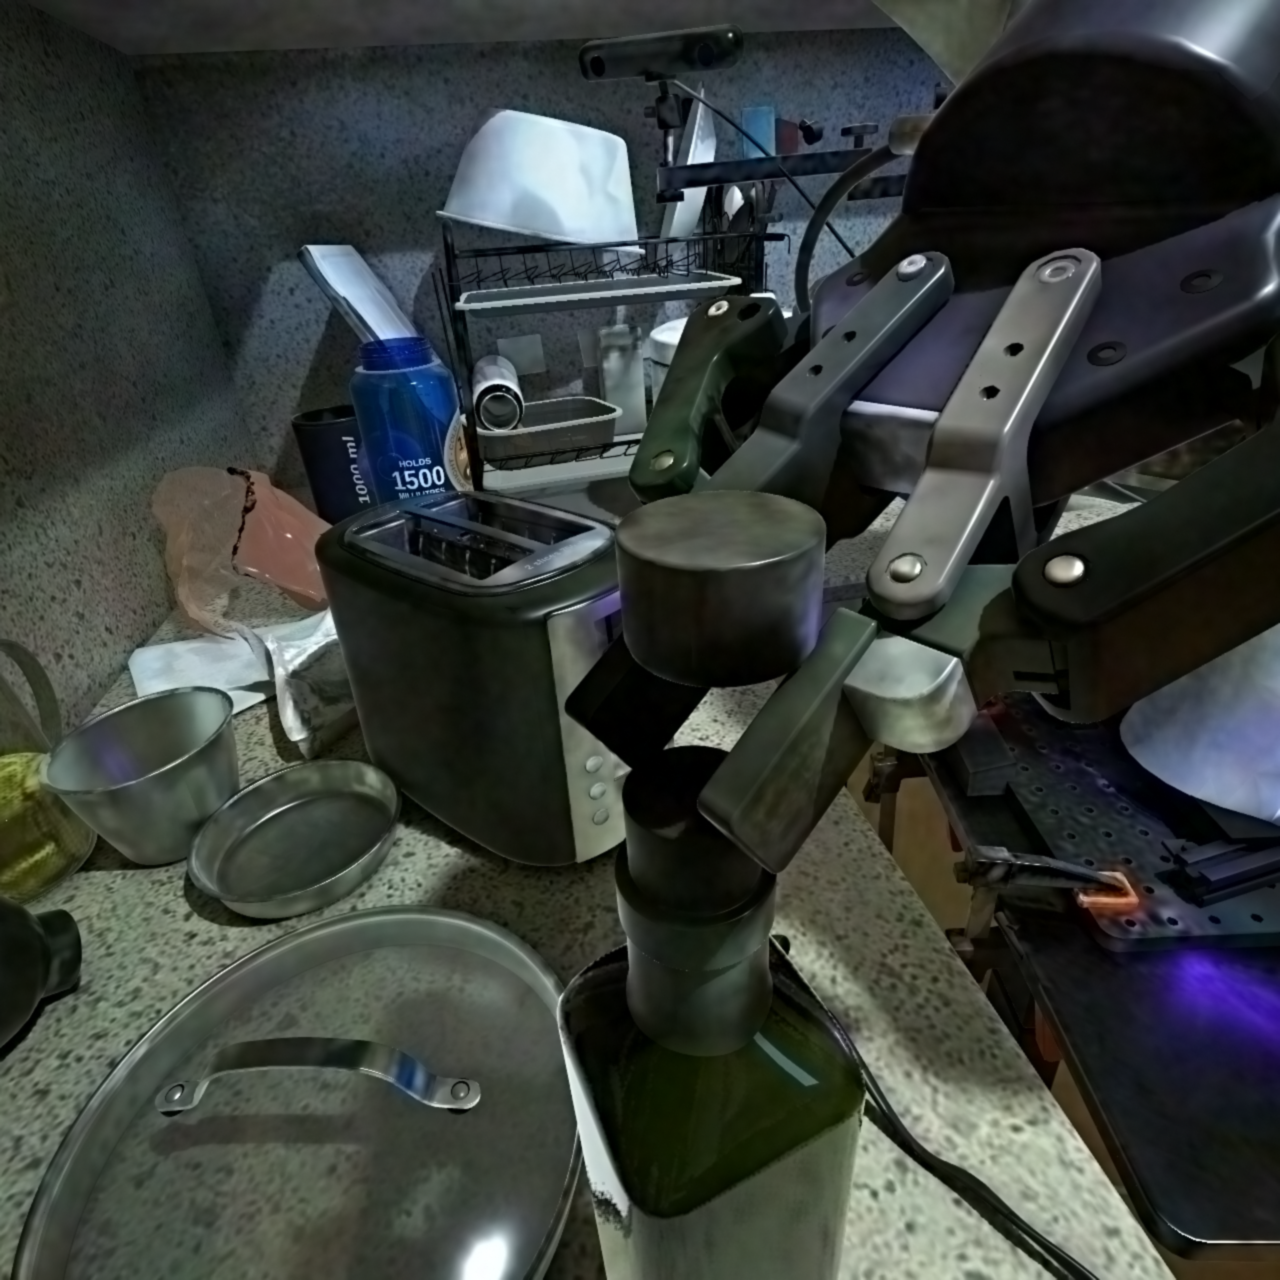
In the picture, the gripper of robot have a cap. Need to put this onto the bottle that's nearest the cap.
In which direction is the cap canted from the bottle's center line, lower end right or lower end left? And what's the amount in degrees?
0.5° right

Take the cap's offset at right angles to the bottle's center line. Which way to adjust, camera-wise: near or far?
Near.

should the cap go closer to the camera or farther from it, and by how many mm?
closer to the camera, 2.0 mm

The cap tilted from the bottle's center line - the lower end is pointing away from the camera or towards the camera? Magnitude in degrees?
0.1° away

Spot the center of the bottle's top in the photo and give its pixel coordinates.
[692, 787]

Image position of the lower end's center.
[720, 637]

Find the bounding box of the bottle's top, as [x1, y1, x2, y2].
[621, 743, 763, 839]

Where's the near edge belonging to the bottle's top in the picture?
[691, 839]

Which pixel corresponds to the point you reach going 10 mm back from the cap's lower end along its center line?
[719, 579]

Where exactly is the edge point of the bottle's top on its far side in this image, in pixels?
[692, 743]

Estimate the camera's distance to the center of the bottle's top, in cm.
13.1 cm

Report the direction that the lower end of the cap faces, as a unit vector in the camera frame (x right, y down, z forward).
[0.07, 0.87, 0.49]

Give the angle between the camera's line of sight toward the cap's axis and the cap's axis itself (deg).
60.3

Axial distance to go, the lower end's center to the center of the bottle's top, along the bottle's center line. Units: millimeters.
28.7 mm

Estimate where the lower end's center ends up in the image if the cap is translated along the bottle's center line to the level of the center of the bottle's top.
[722, 779]
